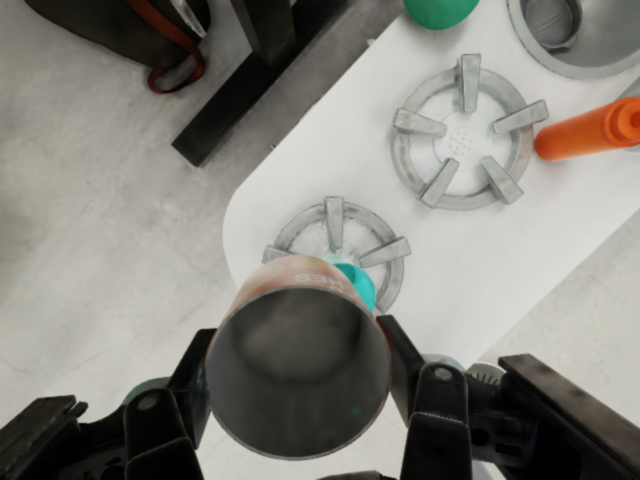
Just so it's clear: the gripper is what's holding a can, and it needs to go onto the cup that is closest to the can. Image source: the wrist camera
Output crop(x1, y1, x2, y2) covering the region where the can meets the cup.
crop(200, 190, 440, 430)
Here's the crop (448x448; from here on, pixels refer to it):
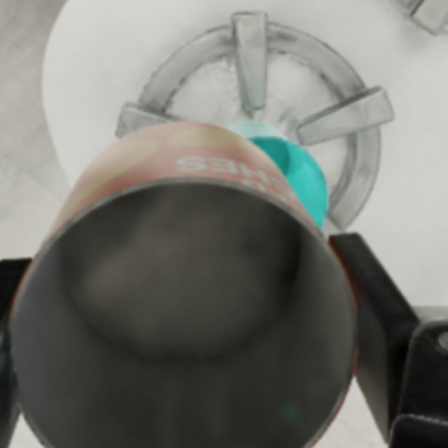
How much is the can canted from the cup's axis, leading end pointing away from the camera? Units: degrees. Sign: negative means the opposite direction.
-1
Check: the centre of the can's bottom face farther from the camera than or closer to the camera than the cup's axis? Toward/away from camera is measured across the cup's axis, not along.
closer
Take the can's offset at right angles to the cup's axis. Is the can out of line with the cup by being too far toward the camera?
Yes
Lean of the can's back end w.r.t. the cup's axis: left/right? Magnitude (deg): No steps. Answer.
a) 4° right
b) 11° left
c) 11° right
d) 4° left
a
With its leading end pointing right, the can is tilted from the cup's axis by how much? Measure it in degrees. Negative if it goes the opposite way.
-4
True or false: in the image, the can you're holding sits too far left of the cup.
True
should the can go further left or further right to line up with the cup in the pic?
further right
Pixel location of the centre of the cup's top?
(264, 200)
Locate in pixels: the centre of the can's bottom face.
(182, 237)
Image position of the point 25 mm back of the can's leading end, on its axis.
(184, 276)
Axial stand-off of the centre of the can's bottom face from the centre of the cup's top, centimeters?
5.91 cm
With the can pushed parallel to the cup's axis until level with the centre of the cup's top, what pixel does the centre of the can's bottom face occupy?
(190, 180)
